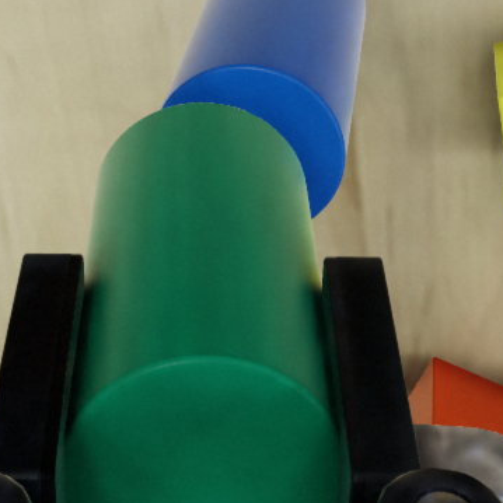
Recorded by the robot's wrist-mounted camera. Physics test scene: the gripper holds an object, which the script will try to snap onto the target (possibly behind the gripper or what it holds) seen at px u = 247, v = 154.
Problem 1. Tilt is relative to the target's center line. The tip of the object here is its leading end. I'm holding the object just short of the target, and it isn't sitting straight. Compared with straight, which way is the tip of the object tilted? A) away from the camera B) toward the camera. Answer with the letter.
A
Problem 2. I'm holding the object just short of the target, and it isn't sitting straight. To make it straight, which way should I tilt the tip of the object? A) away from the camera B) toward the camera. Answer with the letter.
B
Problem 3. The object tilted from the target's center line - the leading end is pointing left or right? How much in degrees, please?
left, 8.5 degrees
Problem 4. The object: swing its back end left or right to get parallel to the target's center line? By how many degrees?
left, 8.5 degrees
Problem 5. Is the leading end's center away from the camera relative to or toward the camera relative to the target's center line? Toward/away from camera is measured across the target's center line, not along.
toward
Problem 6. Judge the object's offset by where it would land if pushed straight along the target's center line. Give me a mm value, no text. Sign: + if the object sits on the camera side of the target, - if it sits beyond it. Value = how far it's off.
1
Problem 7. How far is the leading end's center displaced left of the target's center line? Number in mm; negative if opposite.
5
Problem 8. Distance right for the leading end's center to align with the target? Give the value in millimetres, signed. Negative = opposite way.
5
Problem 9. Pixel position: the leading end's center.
(201, 196)
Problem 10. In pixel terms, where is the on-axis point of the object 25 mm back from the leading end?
(201, 294)
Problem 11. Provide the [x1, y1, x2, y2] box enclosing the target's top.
[152, 66, 344, 238]
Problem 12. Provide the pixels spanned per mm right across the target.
6.6
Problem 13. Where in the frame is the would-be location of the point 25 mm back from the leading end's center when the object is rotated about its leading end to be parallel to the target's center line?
(169, 297)
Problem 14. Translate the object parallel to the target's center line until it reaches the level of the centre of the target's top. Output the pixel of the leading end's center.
(218, 140)
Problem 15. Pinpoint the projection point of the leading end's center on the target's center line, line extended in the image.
(232, 211)
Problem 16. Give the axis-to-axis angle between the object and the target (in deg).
9.2 degrees
